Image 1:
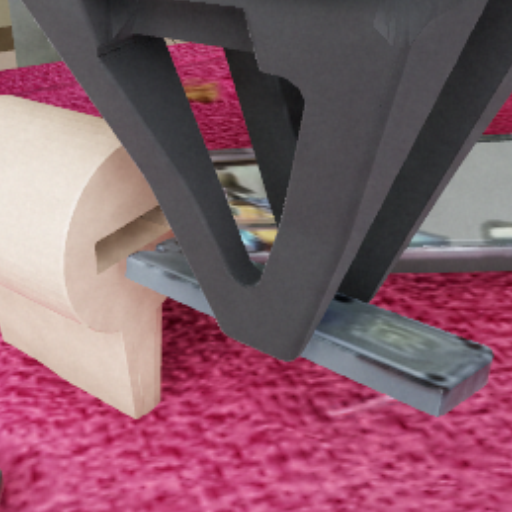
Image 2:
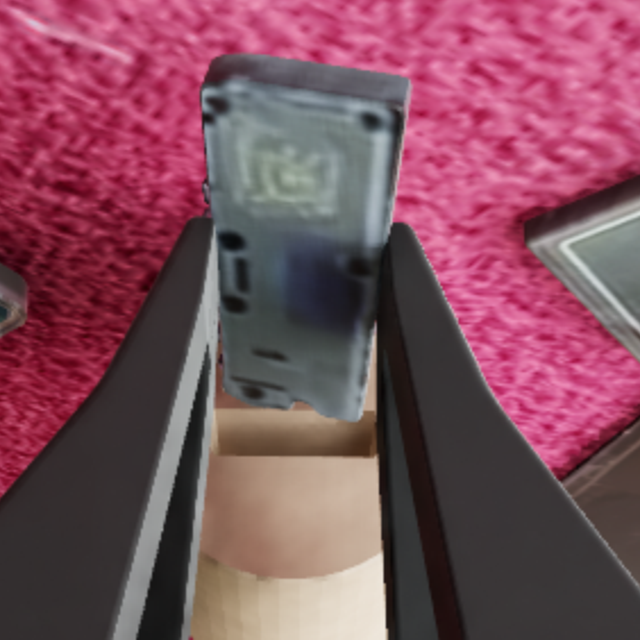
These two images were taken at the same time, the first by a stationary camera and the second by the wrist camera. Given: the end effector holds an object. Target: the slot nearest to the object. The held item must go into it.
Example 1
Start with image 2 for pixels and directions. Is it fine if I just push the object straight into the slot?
Not yet. Twist the object 13° counterclockwise, as seen from its back end. Shift the object 3 mm toward the camera. Then guide it straight in.
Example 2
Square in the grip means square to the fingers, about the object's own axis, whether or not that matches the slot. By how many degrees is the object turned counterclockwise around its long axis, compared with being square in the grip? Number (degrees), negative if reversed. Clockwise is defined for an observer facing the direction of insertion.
-11
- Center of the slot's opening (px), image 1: (136, 234)
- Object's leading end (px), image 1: (150, 253)
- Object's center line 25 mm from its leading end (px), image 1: (252, 293)
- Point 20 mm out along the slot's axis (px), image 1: (213, 263)
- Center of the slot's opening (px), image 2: (290, 432)
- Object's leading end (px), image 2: (293, 401)
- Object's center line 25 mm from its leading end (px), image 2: (295, 304)
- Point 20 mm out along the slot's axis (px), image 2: (290, 362)
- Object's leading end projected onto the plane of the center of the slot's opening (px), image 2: (293, 415)
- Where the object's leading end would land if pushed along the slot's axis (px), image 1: (135, 247)
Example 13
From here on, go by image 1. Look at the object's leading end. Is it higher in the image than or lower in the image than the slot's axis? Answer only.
Lower
